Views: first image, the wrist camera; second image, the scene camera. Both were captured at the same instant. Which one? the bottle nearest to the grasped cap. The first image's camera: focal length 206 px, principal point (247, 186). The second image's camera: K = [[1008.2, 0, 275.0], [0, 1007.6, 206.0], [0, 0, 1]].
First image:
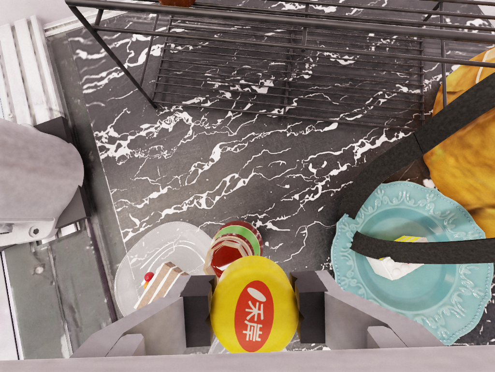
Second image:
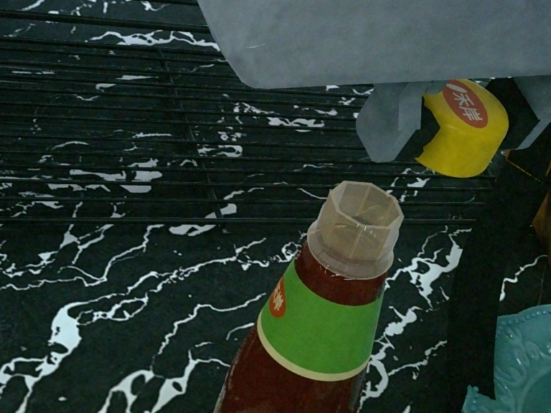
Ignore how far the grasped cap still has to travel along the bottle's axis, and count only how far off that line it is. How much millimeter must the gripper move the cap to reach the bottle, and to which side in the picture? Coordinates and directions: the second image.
14.9 mm to the left
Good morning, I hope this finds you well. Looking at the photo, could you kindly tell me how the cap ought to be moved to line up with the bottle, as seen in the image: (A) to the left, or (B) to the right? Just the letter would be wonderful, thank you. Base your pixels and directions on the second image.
A
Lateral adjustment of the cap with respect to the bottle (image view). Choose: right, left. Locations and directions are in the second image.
Left
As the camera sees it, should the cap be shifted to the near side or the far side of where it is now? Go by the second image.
the near side
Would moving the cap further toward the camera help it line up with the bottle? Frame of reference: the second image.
Yes
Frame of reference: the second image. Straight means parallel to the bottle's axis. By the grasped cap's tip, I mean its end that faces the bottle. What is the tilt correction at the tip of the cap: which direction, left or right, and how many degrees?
Right, 3.8°
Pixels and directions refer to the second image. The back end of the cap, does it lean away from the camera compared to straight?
No
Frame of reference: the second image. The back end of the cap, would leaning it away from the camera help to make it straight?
Yes
